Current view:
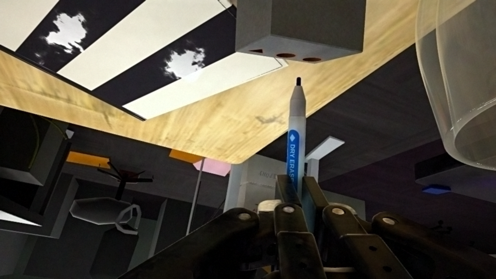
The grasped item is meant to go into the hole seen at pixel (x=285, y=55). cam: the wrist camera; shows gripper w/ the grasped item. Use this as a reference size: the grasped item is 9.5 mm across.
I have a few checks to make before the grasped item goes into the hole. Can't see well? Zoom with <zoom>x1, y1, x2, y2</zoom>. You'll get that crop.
<zoom>240, 40, 350, 150</zoom>
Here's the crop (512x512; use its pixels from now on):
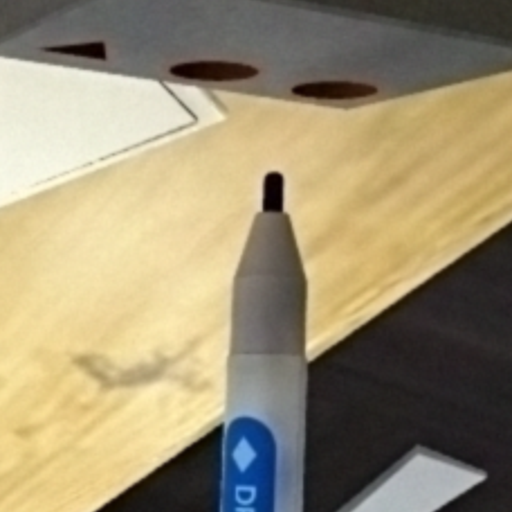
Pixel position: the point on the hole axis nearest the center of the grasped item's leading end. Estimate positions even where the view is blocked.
(208, 170)
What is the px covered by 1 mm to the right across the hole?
8.4
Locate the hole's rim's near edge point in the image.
(213, 61)
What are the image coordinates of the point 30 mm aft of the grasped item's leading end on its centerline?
(265, 424)
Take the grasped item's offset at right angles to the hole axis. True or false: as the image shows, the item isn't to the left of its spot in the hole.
True
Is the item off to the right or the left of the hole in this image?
The right
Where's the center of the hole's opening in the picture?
(213, 71)
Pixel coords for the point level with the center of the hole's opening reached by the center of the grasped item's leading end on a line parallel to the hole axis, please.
(279, 72)
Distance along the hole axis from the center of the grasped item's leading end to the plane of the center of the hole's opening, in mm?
11.7 mm
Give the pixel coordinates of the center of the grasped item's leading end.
(274, 172)
